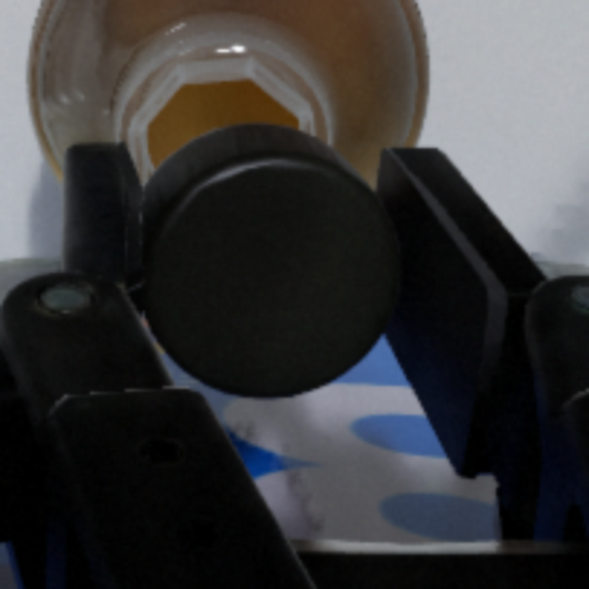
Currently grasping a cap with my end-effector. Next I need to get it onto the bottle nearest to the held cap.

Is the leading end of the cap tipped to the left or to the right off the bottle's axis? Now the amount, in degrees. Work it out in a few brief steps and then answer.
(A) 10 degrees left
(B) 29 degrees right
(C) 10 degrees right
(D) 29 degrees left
Leading end at [251, 244]
10 mm back along its center line: [267, 271]
If it were straight, that would be at [252, 268]
The difference has a component of 15.0 px to the right
At about 9.07 px/mm, that's 15.0 / 9.07 = 1.7 mm
Its rear end leans asin(1.7 / 10) = 10° that way, so its leading end points to the left
So: A
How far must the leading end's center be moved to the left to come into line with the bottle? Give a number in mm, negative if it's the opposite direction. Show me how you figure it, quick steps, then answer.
Leading end at [251, 244], bottle at [223, 161]
Gap along the axis ≈ 9.3 mm
Pushed straight on, it lands at [250, 225]
Its miss has a component of 28.9 px to the right
Scale that way ≈ 8.09 px/mm
Offset = 28.9 / 8.09 = 3.6 mm
So: 3.6
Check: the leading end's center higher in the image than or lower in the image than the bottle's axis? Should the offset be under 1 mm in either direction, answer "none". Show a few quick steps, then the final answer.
Leading end at [251, 244], bottle at [223, 161]
Gap along the axis ≈ 9.3 mm
Pushed straight on, it lands at [250, 225]
Its miss has a component of 62.4 px toward the bottom of the picture
Scale that way ≈ 7.79 px/mm
Offset = 62.4 / 7.79 = 8.0 mm
So: Lower
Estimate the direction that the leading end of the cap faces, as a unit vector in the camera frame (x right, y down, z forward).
[-0.01, -0.21, 0.98]
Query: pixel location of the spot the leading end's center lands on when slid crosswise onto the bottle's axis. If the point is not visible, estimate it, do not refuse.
[222, 178]
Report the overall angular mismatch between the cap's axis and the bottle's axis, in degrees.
10
